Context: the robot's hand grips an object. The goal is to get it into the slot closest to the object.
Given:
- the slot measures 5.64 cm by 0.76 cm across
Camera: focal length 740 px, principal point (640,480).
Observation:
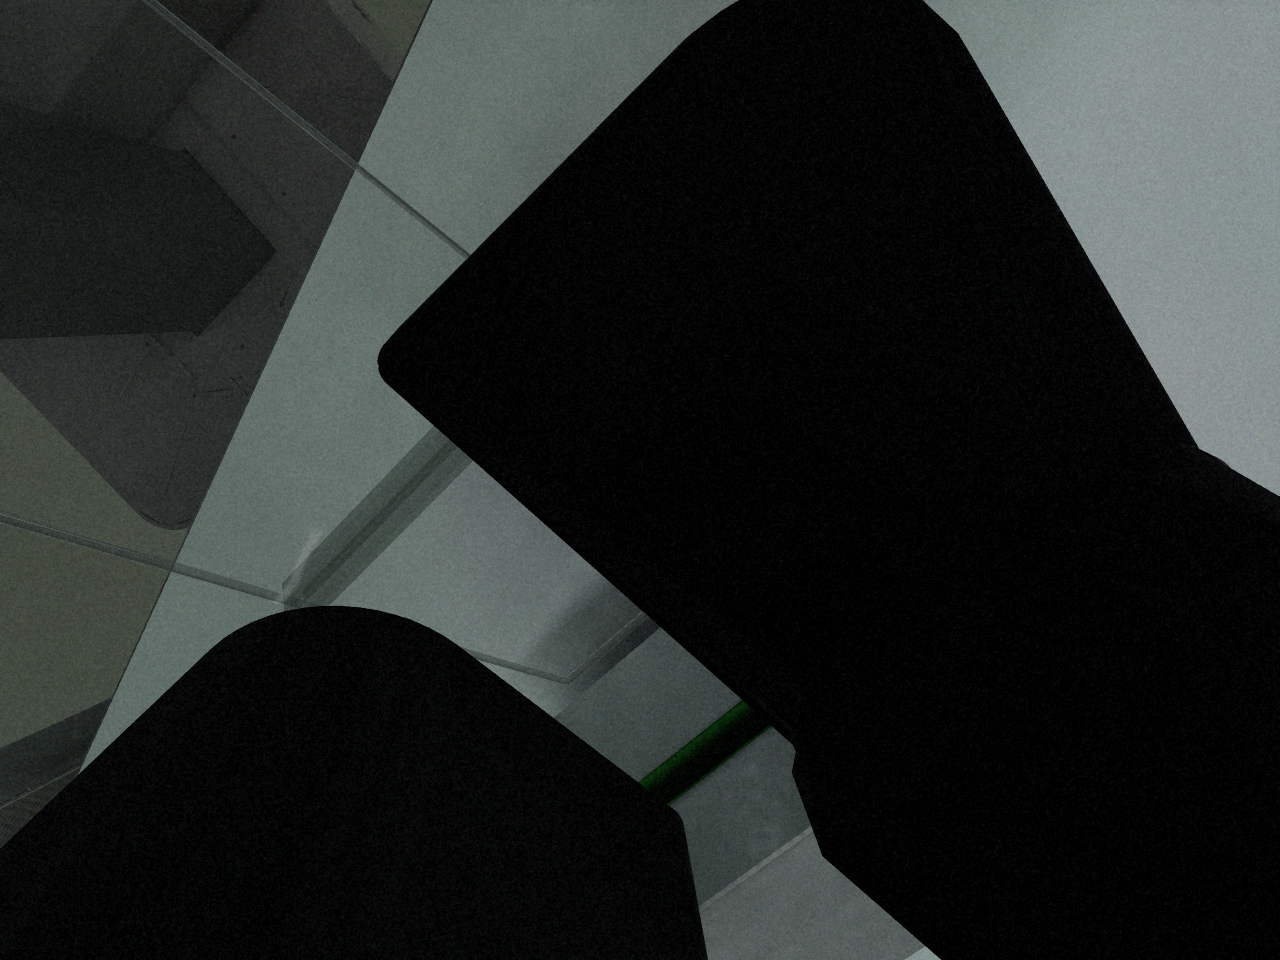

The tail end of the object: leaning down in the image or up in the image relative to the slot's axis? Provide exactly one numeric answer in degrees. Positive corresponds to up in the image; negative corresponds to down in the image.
-9
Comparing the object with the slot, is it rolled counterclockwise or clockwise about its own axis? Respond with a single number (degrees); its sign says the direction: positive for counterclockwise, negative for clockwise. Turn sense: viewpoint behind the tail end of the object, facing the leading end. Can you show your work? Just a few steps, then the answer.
Across its leading end, its midline runs from (568,682) to (774,503)
Matched to the slot, that would run from (567,681) to (774,504)
So it's rolled about 0°
Final answer: 0
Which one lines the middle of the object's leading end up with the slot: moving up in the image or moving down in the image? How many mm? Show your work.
Leading end at (666,596), slot at (649,796)
Gap along the axis ≈ 22.5 mm
Pushed straight in, it lands at (744,655)
Its miss has a component of 169.8 px up in the image
Scale that way ≈ 5.52 px/mm
Offset = 169.8 / 5.52 = 30.8 mm
Final answer: 30.8 mm down
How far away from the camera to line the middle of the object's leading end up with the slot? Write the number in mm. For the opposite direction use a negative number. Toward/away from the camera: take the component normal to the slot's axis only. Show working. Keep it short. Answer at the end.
Leading end at (666,596), slot at (649,796)
Gap along the axis ≈ 22.5 mm
Pushed straight in, it lands at (744,655)
Its miss has a component of 12.5 px closer to the camera
Scale that way ≈ 3.74 px/mm
Offset = 12.5 / 3.74 = 3.3 mm
Final answer: 3.3
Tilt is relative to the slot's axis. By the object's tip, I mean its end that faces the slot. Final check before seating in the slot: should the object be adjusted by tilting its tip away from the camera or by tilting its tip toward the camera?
It should be adjusted by tilting its tip 16° toward the camera.
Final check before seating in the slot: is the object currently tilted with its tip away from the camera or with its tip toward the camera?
It is tilted with its tip 16° away from the camera.
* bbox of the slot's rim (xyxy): [542, 689, 773, 897]
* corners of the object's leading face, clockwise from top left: (566,678), (771,500), (776,507), (569,685)
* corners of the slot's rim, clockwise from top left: (542,860), (759,689), (773,722), (545,897)
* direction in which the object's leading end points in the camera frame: [0.58, 0.39, 0.71]
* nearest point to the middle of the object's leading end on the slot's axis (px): (561,747)
